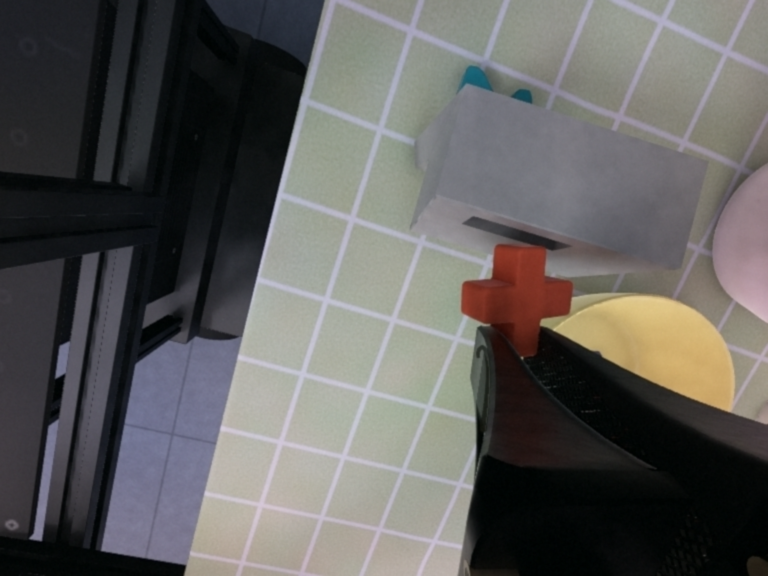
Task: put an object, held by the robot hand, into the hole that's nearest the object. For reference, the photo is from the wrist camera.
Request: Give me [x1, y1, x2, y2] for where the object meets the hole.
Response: [390, 130, 620, 360]
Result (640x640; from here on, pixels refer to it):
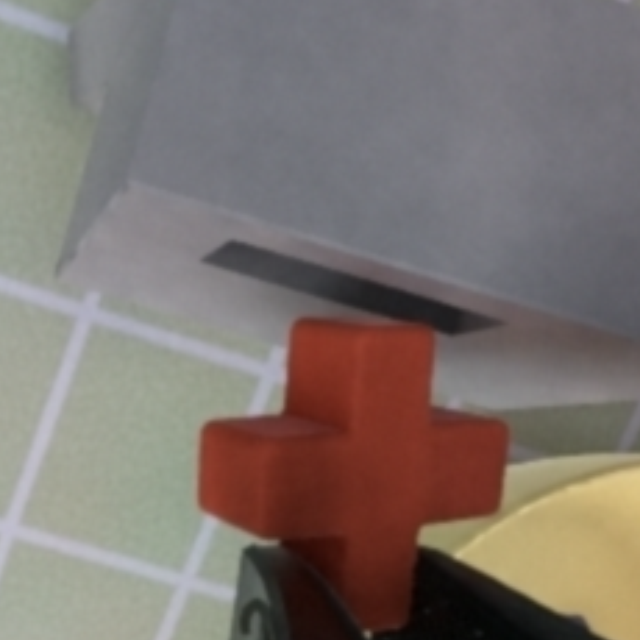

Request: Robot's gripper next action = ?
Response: Swing the object's back end 11° left and 18° closer to the camera, pivoting on its leading end. Twist it 18° counterclockwise, as seen from its back end. Shift the object 2.1 mm left and 4.6 mm farther from the camera. Then slide it straight in.
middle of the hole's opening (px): (348, 290)
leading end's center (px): (361, 319)
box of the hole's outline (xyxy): [198, 238, 513, 336]
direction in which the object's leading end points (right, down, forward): [-0.01, -0.98, -0.21]
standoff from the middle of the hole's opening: 3.9 mm
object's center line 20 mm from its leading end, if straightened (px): (311, 501)
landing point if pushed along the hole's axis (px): (370, 283)
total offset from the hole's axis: 5.1 mm
